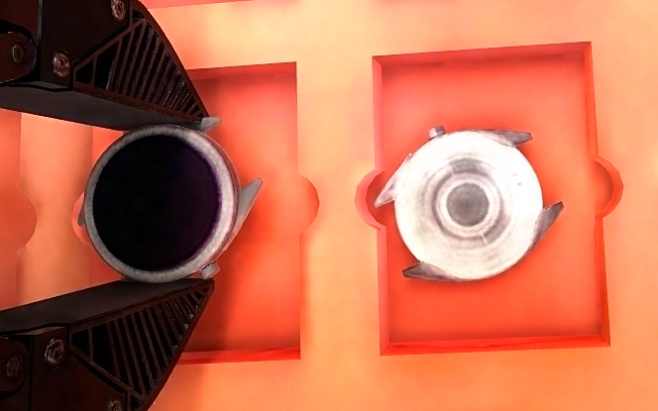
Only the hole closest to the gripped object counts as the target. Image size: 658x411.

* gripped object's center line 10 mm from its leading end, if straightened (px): (156, 202)
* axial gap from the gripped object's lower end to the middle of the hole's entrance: 1.6 mm
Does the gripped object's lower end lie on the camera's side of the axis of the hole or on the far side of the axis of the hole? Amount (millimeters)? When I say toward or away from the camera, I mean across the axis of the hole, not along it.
far side, 5.1 mm
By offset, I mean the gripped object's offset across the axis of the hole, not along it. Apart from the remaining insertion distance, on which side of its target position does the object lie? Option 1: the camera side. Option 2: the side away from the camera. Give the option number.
2
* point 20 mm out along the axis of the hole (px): (159, 215)
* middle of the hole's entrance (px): (194, 213)
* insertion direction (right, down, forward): [0.10, 0.12, 0.99]
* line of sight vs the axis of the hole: 24.3°
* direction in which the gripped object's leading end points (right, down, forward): [0.09, 0.13, 0.99]
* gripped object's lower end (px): (173, 201)
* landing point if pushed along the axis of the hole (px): (176, 201)
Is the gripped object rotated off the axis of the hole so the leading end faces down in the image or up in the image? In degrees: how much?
down, 0.6°
